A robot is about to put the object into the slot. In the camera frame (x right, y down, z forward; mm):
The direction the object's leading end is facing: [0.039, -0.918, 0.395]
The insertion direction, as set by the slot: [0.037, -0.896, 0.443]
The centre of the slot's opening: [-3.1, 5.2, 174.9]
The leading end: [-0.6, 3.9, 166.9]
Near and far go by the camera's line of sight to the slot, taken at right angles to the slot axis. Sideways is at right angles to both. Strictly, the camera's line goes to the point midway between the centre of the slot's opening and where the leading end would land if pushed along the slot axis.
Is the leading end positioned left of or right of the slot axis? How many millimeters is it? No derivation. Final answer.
2.3 mm right
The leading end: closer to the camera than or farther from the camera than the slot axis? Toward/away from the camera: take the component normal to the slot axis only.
Closer
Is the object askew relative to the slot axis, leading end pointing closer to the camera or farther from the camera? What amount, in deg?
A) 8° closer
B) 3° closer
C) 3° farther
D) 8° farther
B
